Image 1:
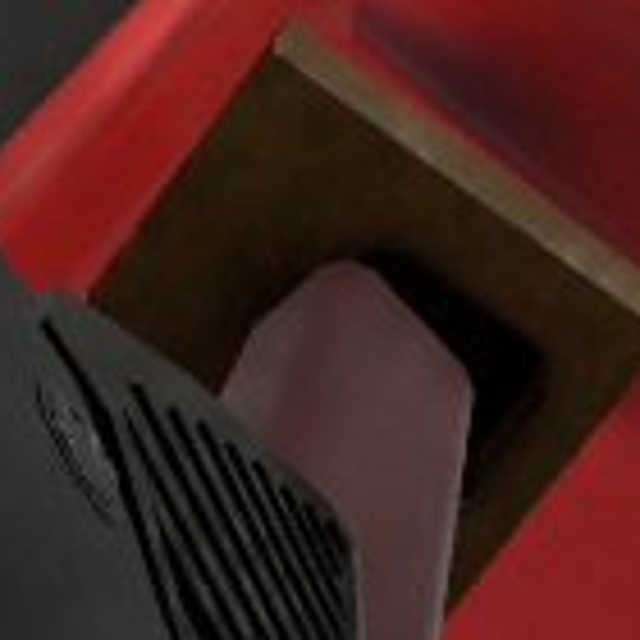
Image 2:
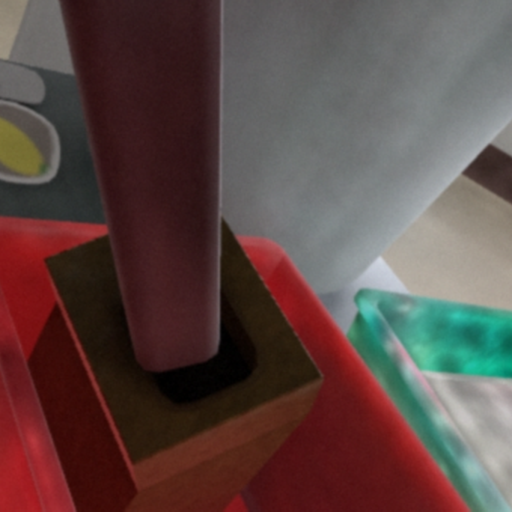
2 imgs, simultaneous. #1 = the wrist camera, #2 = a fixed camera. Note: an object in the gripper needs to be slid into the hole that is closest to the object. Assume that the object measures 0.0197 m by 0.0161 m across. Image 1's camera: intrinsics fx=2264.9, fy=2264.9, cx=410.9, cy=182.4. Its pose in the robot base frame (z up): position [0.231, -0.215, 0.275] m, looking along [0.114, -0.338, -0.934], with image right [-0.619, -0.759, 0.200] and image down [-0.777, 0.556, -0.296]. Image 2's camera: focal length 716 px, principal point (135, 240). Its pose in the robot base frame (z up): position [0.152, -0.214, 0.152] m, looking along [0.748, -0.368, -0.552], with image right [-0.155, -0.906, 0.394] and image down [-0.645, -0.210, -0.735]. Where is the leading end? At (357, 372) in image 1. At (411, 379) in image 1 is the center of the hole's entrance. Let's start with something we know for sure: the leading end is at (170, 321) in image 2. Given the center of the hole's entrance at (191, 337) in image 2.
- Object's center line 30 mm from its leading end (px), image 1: (323, 480)
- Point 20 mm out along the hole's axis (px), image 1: (404, 450)
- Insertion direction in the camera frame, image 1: [0.03, -0.22, 0.97]
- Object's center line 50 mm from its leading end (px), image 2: (151, 146)
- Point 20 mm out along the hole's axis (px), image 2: (192, 285)
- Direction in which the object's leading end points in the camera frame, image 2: [0.09, 0.57, 0.82]
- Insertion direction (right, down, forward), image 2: [0.06, 0.54, 0.84]
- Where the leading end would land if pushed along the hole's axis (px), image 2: (170, 322)
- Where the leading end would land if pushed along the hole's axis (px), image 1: (357, 370)

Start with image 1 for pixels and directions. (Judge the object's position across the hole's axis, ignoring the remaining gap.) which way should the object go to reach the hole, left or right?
right

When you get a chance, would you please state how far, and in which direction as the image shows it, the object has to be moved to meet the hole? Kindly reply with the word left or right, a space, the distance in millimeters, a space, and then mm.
right 5.2 mm

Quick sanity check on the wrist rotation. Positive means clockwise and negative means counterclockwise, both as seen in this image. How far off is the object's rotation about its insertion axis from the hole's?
11°

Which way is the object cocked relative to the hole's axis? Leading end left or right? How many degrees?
Right, 2°
